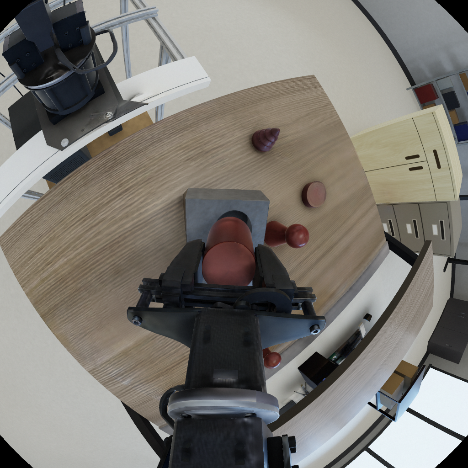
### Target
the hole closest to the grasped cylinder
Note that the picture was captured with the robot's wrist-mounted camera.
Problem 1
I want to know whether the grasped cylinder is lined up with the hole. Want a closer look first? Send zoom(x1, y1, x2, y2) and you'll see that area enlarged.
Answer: zoom(190, 170, 300, 280)
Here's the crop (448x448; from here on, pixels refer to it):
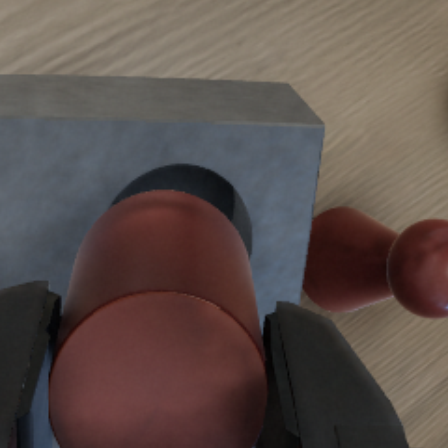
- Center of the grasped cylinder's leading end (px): (161, 285)
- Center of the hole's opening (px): (175, 249)
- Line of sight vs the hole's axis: 27 degrees
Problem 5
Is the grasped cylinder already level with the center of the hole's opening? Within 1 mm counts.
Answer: No
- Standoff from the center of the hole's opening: 29.8 mm
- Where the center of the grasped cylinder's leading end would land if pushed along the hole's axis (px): (147, 223)
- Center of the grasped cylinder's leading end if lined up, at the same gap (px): (193, 314)
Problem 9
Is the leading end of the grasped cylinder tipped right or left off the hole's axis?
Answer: Right
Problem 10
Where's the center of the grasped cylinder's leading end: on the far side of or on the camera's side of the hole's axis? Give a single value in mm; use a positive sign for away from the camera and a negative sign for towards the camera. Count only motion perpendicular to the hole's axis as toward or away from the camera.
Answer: -8.2
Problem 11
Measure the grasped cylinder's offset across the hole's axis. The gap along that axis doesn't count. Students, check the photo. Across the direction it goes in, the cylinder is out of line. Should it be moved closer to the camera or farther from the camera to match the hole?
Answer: Farther
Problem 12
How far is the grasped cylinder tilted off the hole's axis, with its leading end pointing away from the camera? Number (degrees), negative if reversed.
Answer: 2
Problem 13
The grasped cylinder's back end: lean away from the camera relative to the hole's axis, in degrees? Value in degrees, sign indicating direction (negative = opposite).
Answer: -2
